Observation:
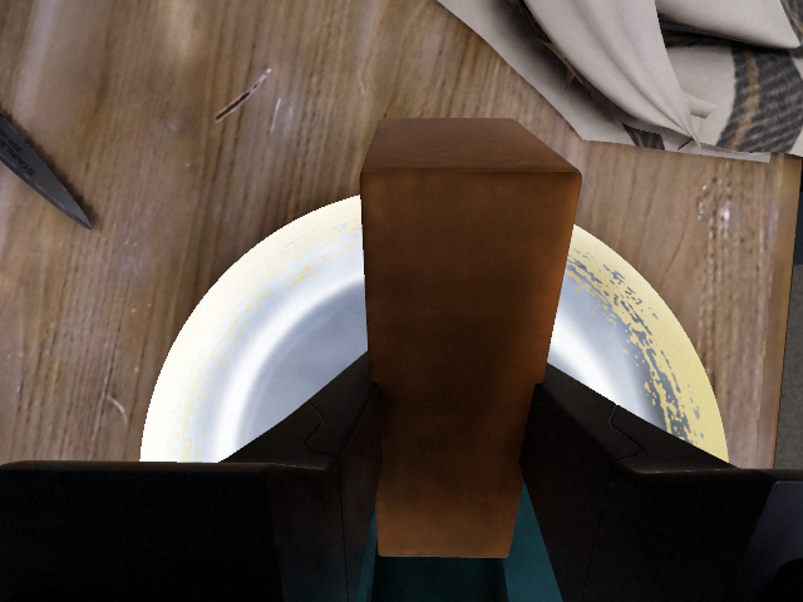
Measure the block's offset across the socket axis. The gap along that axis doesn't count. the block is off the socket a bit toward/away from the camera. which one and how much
away, 5.3 mm
